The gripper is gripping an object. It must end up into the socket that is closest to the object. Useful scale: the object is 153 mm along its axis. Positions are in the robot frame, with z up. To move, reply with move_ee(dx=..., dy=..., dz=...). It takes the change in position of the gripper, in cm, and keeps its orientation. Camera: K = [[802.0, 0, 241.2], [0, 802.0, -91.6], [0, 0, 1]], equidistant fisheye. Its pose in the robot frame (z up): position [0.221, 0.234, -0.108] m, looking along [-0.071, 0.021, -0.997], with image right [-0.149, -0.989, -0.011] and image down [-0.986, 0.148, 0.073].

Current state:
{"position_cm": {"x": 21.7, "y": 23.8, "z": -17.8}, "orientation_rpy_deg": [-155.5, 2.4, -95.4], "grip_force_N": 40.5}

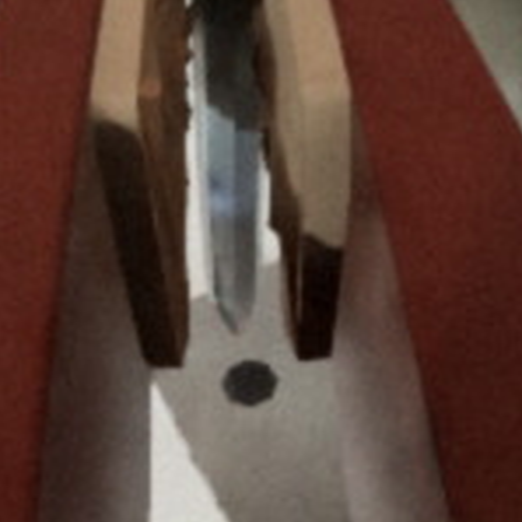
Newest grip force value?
40.5 N
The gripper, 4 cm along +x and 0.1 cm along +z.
move_ee(dx=4.0, dy=0.0, dz=0.1)
